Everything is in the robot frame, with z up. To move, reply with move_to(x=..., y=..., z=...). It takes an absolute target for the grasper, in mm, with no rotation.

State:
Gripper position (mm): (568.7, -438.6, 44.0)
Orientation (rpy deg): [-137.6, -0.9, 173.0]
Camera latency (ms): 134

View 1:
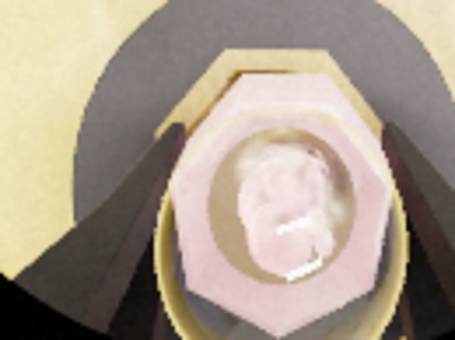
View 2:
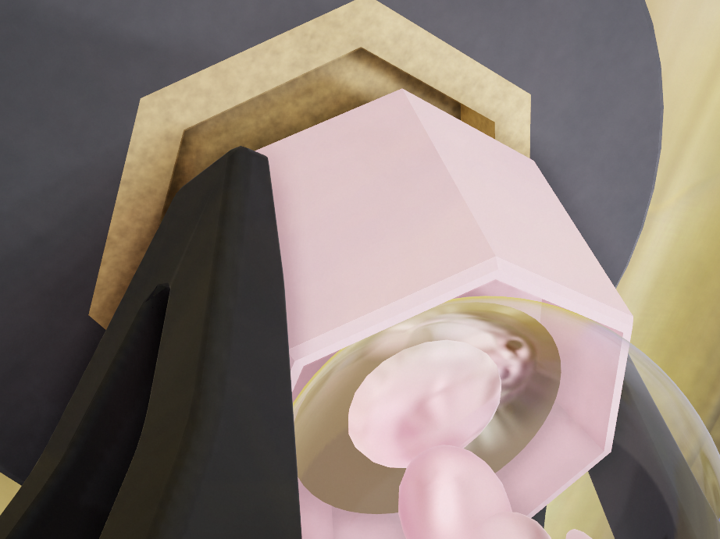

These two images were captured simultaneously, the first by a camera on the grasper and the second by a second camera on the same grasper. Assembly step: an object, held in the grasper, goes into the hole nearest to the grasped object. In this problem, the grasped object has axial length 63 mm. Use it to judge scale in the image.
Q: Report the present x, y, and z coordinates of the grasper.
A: (568.7, -438.6, 44.0)

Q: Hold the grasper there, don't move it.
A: move_to(x=568.7, y=-438.6, z=44.0)
